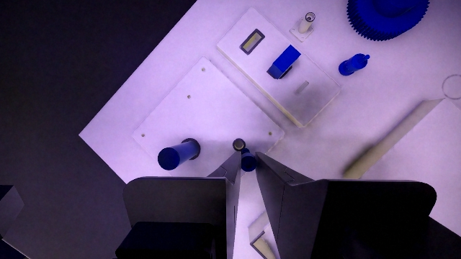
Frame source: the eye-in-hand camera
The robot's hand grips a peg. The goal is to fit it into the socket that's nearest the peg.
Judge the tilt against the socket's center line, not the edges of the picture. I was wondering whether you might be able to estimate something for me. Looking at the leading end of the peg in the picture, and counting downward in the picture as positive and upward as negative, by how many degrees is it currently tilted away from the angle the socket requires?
-8°
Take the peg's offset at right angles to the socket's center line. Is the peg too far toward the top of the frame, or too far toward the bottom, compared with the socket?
Too far toward the bottom
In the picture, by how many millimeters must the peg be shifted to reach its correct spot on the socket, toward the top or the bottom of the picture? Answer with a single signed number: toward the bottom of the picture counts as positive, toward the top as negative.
-7 mm
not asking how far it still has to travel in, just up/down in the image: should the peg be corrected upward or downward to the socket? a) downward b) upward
b
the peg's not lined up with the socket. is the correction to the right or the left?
to the left
